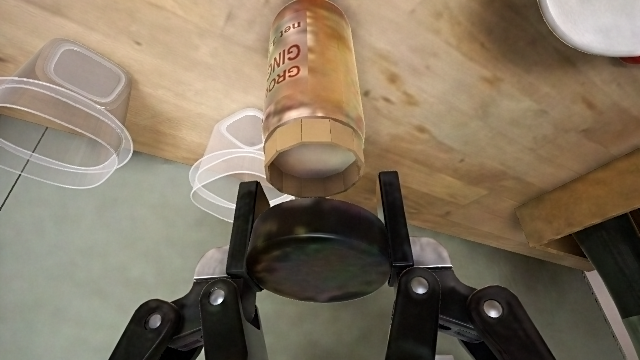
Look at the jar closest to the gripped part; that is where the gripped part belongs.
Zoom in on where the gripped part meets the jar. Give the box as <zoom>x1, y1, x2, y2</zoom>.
<zoom>200, 60, 490, 350</zoom>
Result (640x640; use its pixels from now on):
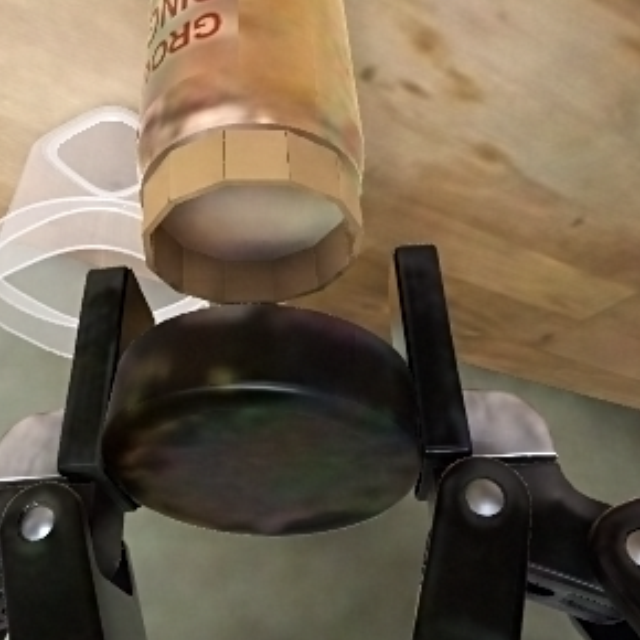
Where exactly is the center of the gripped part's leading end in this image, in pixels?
(265, 391)
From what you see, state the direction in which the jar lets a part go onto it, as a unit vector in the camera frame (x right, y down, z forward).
[-0.05, -0.83, 0.55]
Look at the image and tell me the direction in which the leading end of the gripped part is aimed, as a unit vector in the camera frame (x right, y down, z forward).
[0.04, -0.76, 0.65]
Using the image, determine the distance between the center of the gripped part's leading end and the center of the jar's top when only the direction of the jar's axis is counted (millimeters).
31 mm
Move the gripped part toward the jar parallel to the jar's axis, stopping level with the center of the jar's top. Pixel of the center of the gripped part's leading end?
(257, 237)
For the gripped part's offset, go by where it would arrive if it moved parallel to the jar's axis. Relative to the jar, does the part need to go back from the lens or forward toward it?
Back from the lens, 4 mm.
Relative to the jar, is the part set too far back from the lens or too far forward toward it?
Too far forward toward the lens, 4 mm.
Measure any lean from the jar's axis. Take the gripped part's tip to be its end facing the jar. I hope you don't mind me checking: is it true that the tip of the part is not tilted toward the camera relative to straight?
Yes
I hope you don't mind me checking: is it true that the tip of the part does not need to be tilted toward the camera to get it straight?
No
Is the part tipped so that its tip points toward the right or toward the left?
Its tip points toward the right.
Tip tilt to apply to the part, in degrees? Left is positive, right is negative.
+5°
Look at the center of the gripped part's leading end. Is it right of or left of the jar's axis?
right
